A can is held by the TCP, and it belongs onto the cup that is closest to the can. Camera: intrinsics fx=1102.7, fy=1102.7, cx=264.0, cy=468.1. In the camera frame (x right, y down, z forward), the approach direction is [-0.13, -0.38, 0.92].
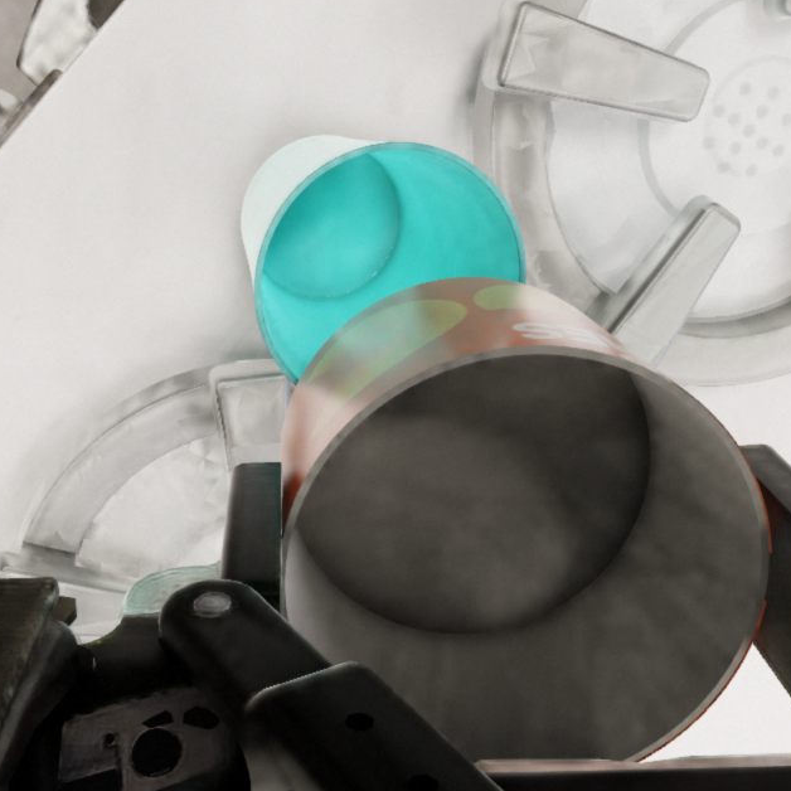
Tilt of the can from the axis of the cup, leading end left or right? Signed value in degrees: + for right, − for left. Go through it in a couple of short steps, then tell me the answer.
Leading end at (460, 456)
50 mm back along its center line: (514, 570)
If it were straight, that would be at (566, 589)
The difference has a component of 52.5 px left
At about 7.01 px/mm, that's 52.5 / 7.01 = 7.5 mm
Its rear end leans asin(7.5 / 50) = 9° that way, so its leading end points right
So: 9
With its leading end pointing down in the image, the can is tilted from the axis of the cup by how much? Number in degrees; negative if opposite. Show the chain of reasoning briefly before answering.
Leading end at (460, 456)
50 mm back along its center line: (514, 570)
If it were straight, that would be at (566, 589)
The difference has a component of 20.3 px up in the image
At about 6.48 px/mm, that's 20.3 / 6.48 = 3.1 mm
Its rear end leans asin(3.1 / 50) = 4° that way, so its leading end points down in the image
So: 4
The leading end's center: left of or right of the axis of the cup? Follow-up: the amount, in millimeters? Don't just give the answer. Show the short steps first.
Leading end at (460, 456), cup at (392, 287)
Gap along the axis ≈ 7.5 mm
Pushed straight on, it lands at (448, 441)
Its miss has a component of 64.9 px right
Scale that way ≈ 5.41 px/mm
Offset = 64.9 / 5.41 = 12.0 mm
So: right, 12.0 mm
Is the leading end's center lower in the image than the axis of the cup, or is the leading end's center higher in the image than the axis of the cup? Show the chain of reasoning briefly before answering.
Leading end at (460, 456), cup at (392, 287)
Gap along the axis ≈ 7.5 mm
Pushed straight on, it lands at (448, 441)
Its miss has a component of 157.4 px down in the image
Scale that way ≈ 5.33 px/mm
Offset = 157.4 / 5.33 = 29.5 mm
So: lower
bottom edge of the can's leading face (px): (450, 619)
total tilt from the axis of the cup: 9°
